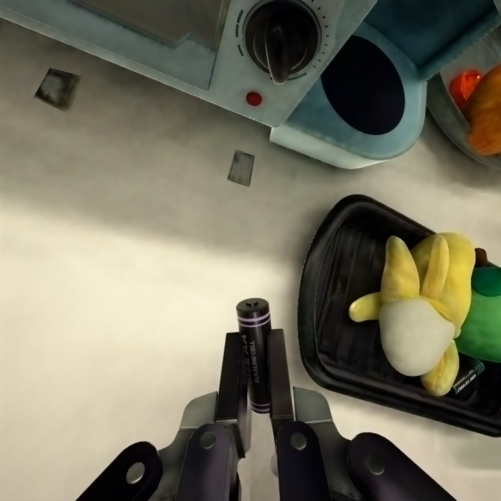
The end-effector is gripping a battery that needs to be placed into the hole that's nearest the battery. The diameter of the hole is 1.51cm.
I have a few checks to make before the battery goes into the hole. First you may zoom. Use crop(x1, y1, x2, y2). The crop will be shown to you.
crop(180, 241, 440, 501)
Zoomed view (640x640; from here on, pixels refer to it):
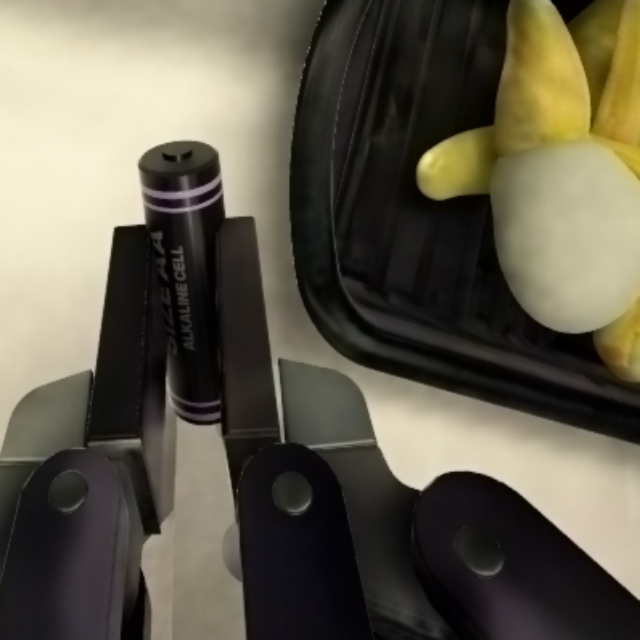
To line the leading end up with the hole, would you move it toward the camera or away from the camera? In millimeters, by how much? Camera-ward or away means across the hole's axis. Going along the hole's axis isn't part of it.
Away, 0.5 mm
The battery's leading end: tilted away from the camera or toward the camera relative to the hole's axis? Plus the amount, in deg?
Away, 5°
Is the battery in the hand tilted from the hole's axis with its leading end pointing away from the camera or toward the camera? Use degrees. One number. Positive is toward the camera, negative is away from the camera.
-5
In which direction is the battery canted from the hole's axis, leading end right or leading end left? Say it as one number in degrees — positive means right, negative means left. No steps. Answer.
3
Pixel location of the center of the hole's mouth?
(259, 549)
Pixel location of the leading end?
(207, 396)
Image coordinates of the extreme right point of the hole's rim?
(298, 548)
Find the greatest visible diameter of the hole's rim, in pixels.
80 px
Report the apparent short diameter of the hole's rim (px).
73 px
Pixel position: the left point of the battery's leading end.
(169, 399)
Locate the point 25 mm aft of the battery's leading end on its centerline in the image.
(192, 279)
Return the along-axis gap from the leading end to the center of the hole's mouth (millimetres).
33.4 mm
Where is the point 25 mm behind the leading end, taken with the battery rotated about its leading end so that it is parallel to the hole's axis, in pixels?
(199, 272)
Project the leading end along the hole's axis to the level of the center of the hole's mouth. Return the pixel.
(216, 552)
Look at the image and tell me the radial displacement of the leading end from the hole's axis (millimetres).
8.5 mm
